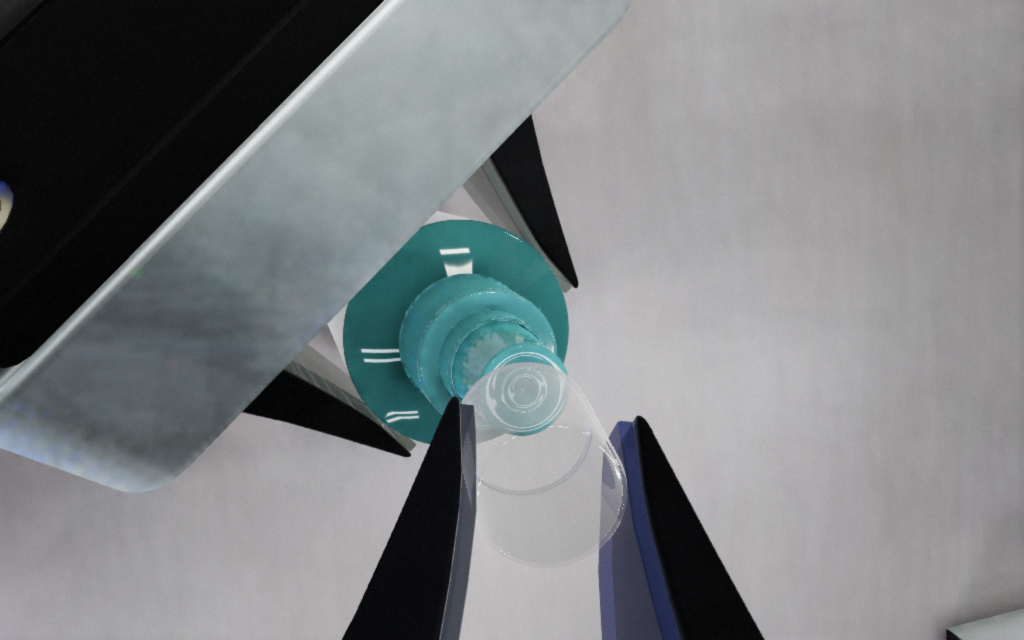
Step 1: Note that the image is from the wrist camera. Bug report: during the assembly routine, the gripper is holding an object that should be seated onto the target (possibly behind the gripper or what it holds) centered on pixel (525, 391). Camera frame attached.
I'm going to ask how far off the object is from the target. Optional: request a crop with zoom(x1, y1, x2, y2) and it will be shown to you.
zoom(390, 260, 630, 500)
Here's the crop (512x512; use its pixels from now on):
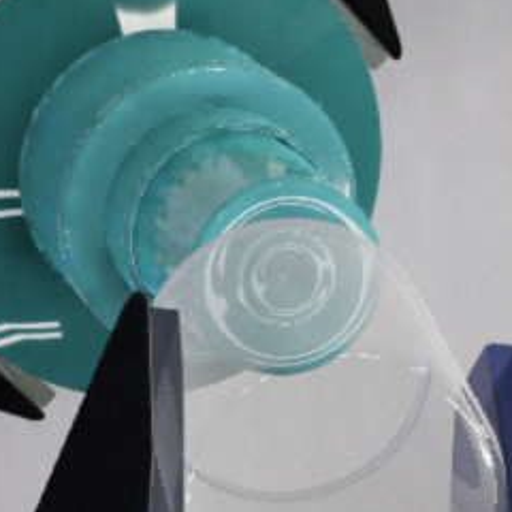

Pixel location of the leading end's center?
[286, 361]

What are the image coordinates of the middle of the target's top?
[288, 279]

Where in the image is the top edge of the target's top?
[289, 178]

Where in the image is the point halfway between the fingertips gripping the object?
[322, 359]

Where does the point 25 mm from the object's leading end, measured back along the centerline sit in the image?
[342, 508]

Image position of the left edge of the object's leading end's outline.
[137, 365]

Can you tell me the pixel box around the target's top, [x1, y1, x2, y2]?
[189, 178, 386, 378]

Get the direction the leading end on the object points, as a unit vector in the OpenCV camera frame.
[-0.11, -0.22, 0.97]

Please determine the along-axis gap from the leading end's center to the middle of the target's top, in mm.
4 mm

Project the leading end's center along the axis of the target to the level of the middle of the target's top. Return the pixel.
[270, 343]

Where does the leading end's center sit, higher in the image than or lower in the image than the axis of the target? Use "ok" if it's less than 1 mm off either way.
Lower

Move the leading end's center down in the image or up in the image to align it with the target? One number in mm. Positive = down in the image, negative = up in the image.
-5

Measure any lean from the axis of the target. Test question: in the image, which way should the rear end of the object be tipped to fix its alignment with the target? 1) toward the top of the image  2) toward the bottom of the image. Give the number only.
1

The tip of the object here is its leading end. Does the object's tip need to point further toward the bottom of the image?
Yes

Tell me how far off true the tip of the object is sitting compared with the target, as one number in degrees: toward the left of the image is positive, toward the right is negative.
-8°

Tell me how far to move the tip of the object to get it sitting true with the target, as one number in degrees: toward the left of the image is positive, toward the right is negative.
8°

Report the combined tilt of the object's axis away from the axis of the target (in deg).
8°
